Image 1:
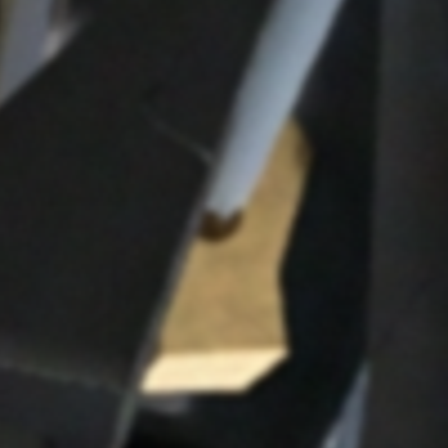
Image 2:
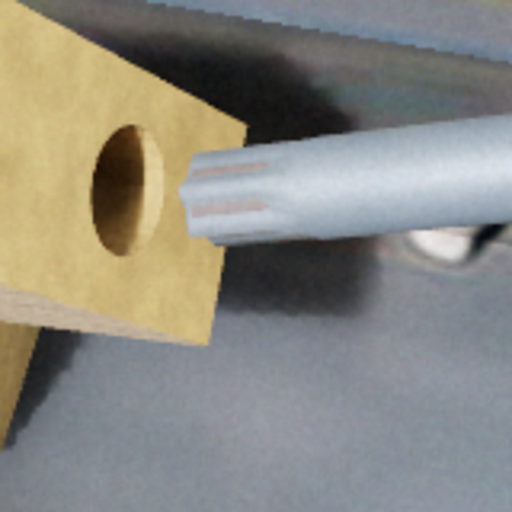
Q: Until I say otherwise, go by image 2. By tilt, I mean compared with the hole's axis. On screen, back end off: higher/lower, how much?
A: Higher, 8.9°
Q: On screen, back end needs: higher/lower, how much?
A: Lower, 8.9°
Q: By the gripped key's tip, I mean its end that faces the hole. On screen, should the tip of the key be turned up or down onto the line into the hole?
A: up
